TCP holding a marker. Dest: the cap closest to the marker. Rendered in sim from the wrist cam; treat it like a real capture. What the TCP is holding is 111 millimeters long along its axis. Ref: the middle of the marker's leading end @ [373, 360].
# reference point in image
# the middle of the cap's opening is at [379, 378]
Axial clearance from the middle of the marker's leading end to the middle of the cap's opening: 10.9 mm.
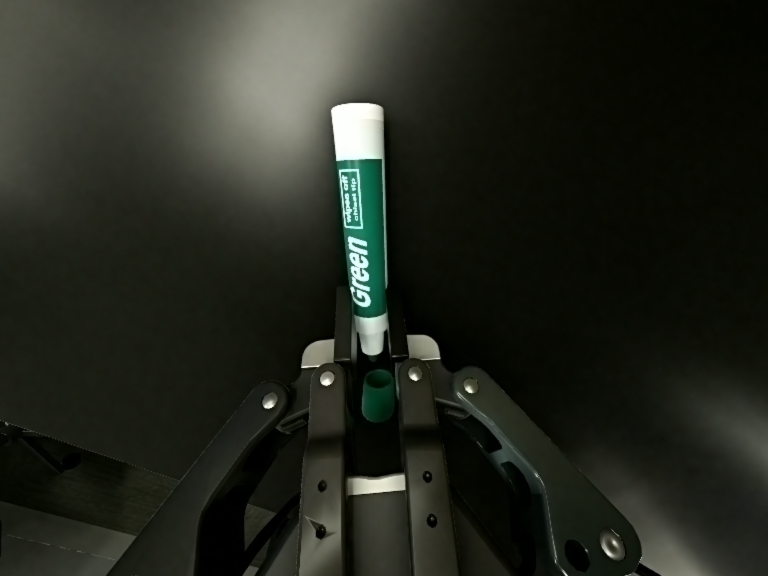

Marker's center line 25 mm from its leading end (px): [370, 318]
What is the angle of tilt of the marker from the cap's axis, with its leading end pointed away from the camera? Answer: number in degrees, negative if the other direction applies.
0
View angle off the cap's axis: 48°
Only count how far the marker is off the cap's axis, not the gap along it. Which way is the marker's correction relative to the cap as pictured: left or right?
Right
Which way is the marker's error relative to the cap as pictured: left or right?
Left
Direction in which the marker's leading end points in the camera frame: [0.04, 0.91, 0.40]
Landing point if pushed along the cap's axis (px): [374, 376]
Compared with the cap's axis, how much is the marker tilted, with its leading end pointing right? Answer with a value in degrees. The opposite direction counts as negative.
1
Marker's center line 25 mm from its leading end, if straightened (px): [371, 318]
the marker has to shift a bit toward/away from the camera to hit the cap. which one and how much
toward, 2.0 mm
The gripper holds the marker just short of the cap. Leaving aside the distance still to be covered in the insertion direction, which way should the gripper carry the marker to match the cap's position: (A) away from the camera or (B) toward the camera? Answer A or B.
B
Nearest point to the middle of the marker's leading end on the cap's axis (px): [378, 362]
